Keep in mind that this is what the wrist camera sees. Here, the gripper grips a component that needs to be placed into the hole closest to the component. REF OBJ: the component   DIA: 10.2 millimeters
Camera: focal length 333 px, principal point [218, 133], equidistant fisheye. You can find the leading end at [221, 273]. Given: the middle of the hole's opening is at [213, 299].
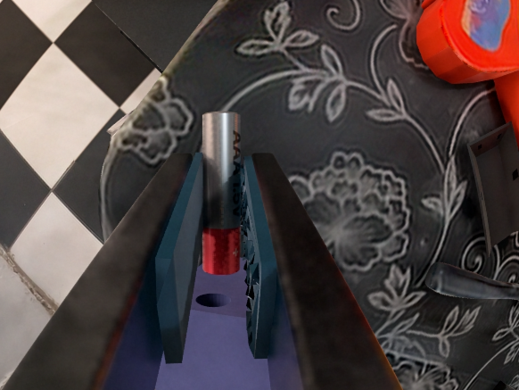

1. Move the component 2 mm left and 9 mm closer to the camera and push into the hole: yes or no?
No. That move goes the wrong way. Shift the component 2 mm left and 9 mm farther from the camera. Then slide it straight in.
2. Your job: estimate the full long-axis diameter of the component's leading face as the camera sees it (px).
37
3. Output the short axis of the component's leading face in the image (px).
12
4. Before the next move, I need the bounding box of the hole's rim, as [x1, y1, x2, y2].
[195, 293, 230, 307]
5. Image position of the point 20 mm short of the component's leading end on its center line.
[221, 203]
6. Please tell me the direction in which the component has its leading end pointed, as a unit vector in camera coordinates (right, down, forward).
[0.00, 1.00, -0.07]
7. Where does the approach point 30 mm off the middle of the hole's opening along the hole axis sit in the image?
[214, 206]
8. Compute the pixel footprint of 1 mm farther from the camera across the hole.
1.3
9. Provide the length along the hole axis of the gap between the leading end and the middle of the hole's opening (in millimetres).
12
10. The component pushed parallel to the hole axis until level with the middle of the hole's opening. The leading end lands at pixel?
[220, 312]
